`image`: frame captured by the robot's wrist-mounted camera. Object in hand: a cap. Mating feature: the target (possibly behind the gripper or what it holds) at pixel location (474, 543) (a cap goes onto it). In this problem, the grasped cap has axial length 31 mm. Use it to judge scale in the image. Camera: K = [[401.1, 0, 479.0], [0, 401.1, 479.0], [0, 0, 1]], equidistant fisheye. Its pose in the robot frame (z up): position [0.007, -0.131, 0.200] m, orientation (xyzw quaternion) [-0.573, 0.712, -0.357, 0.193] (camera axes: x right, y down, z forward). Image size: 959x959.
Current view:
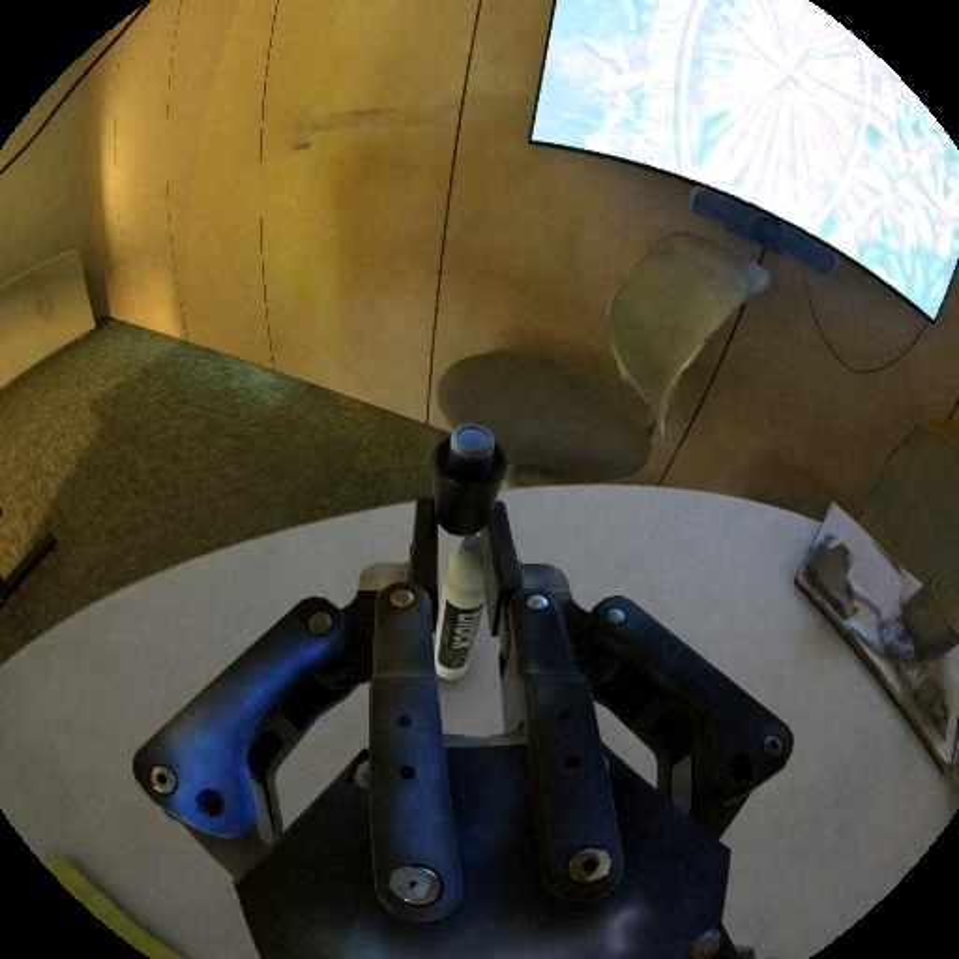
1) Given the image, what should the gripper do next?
Tilt the cap's upper end 5.7 deg away from the camera, pivoting on its lower end. Shift the cap 5 mm right and 4 mm away from the camera. Then slide it straight on.
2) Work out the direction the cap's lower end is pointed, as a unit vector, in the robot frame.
[0.09, -0.04, -1.00]
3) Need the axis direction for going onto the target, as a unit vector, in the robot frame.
[0.00, 0.00, -1.00]
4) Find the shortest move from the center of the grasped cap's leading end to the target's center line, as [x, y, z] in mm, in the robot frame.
[1.3, -6.4, 0.0]
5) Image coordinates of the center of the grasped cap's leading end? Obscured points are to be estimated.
(462,515)
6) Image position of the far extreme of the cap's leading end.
(466,495)
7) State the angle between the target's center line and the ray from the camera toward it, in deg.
38.7
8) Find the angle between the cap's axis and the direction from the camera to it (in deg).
36.7
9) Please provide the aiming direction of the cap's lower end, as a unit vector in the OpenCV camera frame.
[-0.12, 0.66, 0.74]
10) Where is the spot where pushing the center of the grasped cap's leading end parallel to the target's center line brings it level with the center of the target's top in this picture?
(456,549)
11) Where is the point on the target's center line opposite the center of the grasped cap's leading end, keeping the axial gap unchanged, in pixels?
(481,509)
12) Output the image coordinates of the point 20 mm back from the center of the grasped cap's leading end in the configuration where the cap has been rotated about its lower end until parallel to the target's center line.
(470,462)
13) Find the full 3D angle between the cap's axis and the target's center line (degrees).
5.7
